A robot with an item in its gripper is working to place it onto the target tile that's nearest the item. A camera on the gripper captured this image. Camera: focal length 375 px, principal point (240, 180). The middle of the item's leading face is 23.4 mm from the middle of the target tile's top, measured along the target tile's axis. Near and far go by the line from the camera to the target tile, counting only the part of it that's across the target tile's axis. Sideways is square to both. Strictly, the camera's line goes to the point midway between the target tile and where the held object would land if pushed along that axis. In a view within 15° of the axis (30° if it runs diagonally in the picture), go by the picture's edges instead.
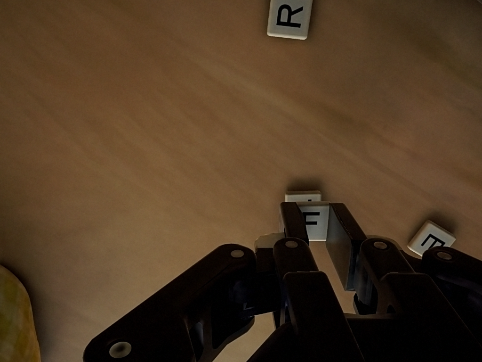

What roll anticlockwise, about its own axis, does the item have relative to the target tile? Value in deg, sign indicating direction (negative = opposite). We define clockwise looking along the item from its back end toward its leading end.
-1.4
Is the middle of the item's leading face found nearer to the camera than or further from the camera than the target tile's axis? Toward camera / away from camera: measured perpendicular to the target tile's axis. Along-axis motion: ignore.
nearer
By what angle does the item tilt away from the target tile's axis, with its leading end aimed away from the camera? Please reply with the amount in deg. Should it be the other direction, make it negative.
-3.5
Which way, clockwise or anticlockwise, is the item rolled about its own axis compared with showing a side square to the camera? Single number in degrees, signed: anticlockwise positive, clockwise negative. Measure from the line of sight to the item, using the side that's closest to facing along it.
-22.3
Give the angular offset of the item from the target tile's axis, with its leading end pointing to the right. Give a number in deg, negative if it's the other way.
1.7
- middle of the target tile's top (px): (303, 209)
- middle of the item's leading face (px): (309, 219)
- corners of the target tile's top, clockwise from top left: (285, 193), (322, 192), (321, 226), (285, 227)
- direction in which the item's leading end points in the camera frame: [0.00, -0.35, 0.94]
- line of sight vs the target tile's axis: 22.7 deg
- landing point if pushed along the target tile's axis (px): (301, 202)
